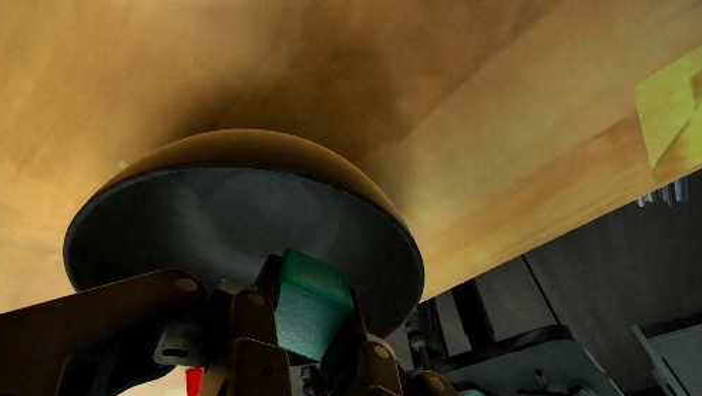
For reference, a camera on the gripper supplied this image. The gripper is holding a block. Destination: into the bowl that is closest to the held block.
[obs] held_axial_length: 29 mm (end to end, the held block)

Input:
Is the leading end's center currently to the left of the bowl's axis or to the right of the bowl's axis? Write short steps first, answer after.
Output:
Leading end at (303, 284), bowl at (257, 304)
Gap along the axis ≈ 8.4 mm
Pushed straight in, it lands at (303, 269)
Its miss has a component of 43.6 px to the right
Scale that way ≈ 2.08 px/mm
Offset = 43.6 / 2.08 = 21.0 mm
So: right

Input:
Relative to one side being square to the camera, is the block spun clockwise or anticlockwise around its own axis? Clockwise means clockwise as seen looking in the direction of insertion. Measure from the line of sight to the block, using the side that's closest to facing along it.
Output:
clockwise

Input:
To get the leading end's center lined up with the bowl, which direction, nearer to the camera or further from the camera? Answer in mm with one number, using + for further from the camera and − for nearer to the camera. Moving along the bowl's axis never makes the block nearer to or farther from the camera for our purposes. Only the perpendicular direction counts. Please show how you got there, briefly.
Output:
Leading end at (303, 284), bowl at (257, 304)
Gap along the axis ≈ 8.4 mm
Pushed straight in, it lands at (303, 269)
Its miss has a component of 36.8 px nearer to the camera
Scale that way ≈ 1.18 px/mm
Offset = 36.8 / 1.18 = 31.2 mm
So: +31.2

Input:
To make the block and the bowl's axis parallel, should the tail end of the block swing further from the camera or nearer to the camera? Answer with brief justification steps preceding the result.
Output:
If it were straight, the block would be seen about 55° from end-on
It's seen about 28° from end-on
Its tail end leans 55 - 28 = 27° nearer to the camera, so its leading end points further from the camera
So: further

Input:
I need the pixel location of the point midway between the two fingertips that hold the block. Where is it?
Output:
(302, 290)

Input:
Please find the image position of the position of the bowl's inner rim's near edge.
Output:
(254, 169)

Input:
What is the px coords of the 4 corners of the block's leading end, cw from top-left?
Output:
(286, 245), (346, 272), (318, 320), (260, 297)

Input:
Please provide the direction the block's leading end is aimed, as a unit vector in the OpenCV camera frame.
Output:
[-0.06, -0.40, 0.92]

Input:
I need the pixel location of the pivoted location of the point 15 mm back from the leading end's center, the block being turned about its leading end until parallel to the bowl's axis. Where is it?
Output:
(303, 314)
